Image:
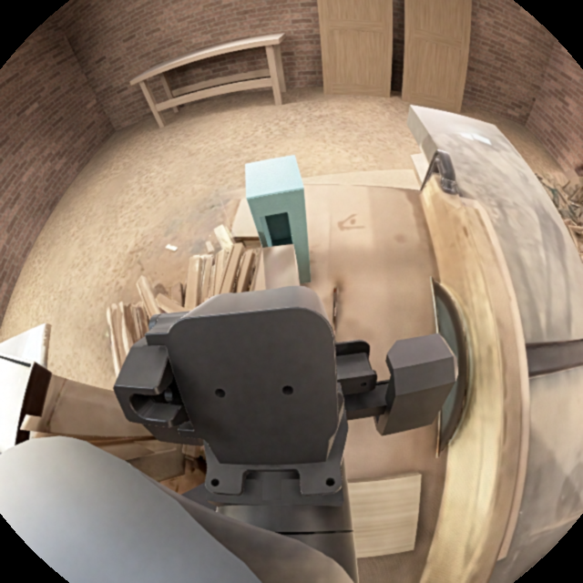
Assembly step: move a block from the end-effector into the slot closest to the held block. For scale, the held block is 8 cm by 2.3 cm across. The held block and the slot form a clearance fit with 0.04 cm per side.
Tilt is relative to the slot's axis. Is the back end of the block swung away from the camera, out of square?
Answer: Yes
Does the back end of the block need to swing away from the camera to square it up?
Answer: No
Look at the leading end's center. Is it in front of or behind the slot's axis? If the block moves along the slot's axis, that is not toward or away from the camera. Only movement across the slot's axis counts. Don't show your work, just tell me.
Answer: in front
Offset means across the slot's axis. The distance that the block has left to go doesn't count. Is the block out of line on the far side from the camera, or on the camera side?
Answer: On the camera side, 5.2 mm.
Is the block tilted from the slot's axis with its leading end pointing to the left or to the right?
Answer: right
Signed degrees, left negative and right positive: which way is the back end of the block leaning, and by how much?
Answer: -3°
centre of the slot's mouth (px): (280, 243)
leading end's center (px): (283, 259)
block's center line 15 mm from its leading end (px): (284, 275)
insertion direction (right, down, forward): [-0.14, -0.88, 0.45]
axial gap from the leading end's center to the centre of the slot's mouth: 21.7 mm
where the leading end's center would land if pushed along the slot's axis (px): (280, 240)
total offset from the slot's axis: 5.2 mm
